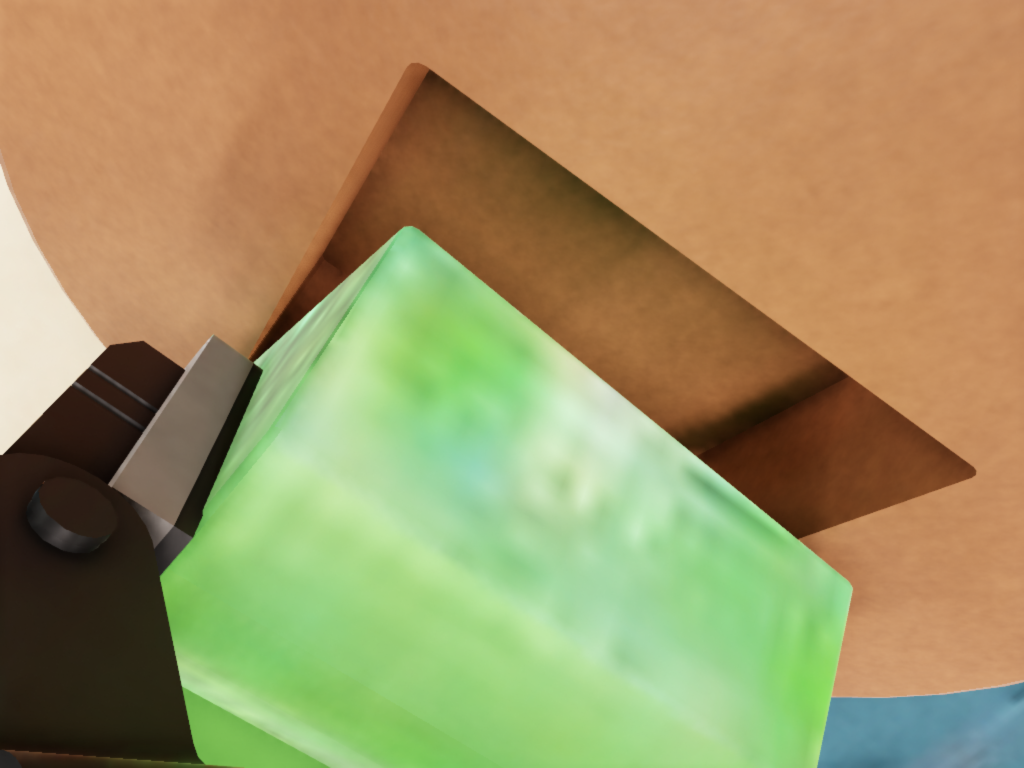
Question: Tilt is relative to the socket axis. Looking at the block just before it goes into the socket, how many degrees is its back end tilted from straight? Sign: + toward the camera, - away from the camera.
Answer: -4°
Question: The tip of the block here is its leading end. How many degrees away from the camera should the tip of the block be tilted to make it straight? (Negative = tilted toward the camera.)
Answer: 4°
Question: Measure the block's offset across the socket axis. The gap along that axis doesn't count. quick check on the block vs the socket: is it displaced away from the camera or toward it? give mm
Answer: away from the camera, 13 mm
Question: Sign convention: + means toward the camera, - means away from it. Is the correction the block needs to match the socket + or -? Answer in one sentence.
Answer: The correction is +.
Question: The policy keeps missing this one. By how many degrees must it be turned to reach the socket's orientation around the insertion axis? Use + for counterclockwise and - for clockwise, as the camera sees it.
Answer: 8°
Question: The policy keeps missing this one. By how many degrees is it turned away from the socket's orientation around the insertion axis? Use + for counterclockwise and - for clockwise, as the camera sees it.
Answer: -8°
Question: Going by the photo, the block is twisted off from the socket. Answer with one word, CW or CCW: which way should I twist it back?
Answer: CCW
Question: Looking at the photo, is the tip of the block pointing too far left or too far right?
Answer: It's pointing too far right.
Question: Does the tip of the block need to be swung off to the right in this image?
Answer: No.
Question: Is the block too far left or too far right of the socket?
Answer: left
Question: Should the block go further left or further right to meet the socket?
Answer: right
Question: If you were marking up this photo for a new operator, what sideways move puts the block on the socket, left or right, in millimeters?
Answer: Right, 2 mm
